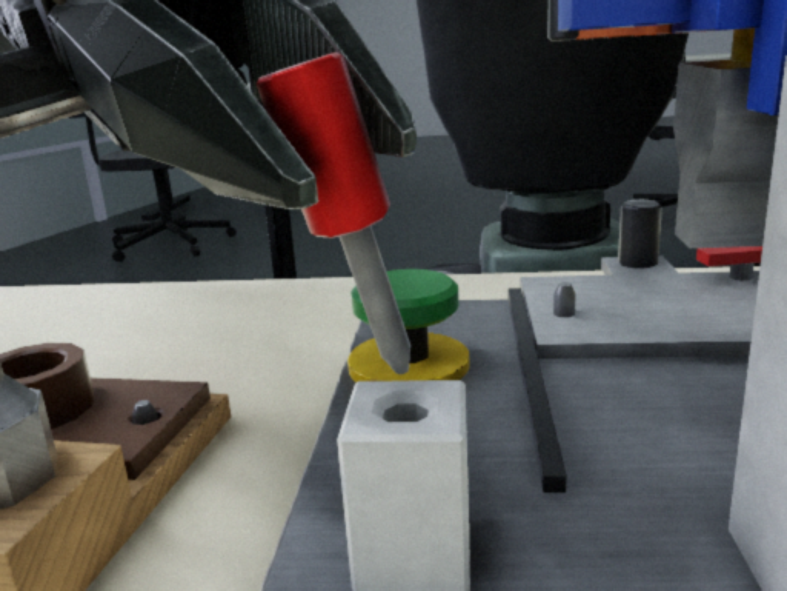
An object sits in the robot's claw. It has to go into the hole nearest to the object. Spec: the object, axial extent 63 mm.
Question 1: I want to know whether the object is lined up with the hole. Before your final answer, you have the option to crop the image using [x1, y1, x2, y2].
[280, 190, 560, 470]
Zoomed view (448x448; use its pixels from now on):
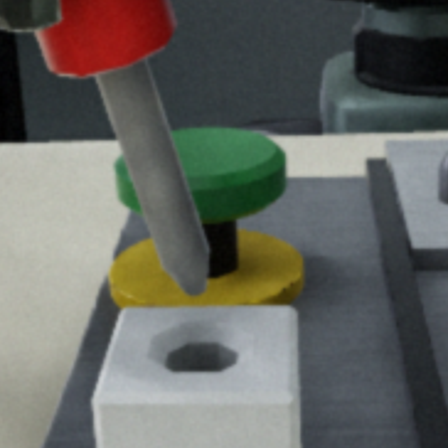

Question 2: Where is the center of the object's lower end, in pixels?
(197, 292)

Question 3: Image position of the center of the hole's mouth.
(200, 346)

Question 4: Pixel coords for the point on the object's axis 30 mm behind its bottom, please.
(124, 78)

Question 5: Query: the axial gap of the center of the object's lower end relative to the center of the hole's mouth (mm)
4.6 mm

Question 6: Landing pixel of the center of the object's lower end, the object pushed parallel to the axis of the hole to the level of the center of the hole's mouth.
(199, 324)

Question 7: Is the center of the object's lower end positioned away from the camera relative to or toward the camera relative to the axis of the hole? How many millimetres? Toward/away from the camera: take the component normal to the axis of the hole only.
Away, 6.0 mm

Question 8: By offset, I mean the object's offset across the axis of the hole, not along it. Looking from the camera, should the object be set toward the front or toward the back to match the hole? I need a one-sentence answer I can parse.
It should be set toward the front.

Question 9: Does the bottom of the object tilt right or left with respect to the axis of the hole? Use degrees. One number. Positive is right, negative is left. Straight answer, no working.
14

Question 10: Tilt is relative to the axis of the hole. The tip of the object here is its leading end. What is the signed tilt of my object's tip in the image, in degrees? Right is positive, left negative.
14°

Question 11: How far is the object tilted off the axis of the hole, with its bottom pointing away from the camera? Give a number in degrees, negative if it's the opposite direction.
2
